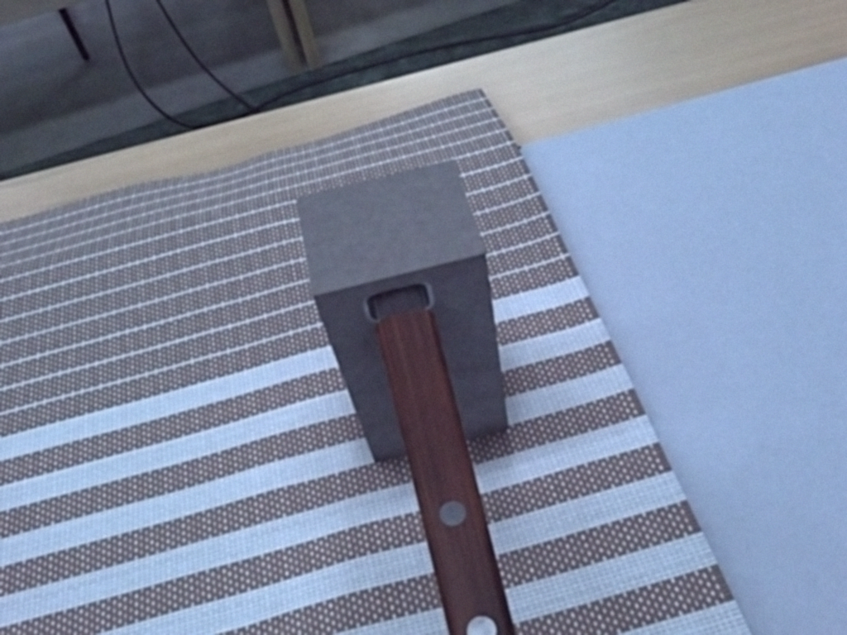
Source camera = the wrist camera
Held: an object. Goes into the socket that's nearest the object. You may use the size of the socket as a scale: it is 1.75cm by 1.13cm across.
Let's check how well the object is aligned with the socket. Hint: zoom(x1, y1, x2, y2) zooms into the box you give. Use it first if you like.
zoom(250, 180, 560, 490)
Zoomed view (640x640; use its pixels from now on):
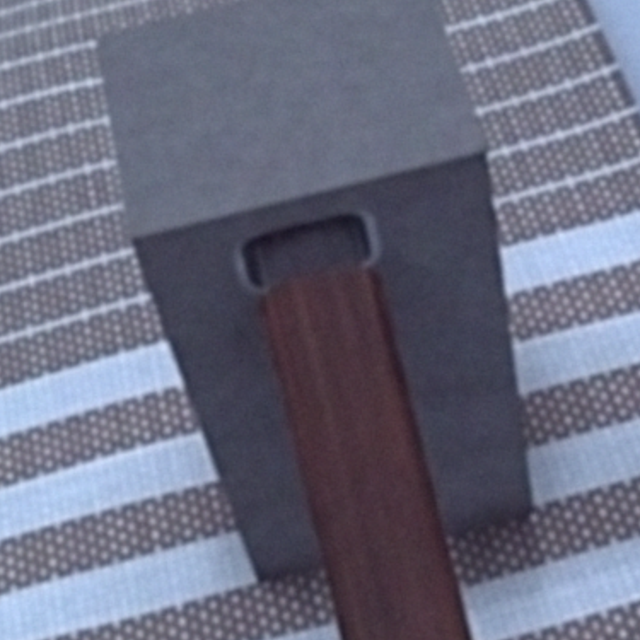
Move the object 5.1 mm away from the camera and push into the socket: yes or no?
Yes. It's already straight, so go ahead.
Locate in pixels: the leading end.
(319, 291)
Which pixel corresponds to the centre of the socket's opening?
(306, 251)
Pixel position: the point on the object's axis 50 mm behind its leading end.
(401, 620)
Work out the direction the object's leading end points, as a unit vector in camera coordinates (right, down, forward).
[-0.20, -0.74, 0.64]
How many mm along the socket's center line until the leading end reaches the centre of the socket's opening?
11.8 mm
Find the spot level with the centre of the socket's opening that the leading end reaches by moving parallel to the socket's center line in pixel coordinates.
(303, 226)
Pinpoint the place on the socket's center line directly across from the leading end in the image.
(322, 316)
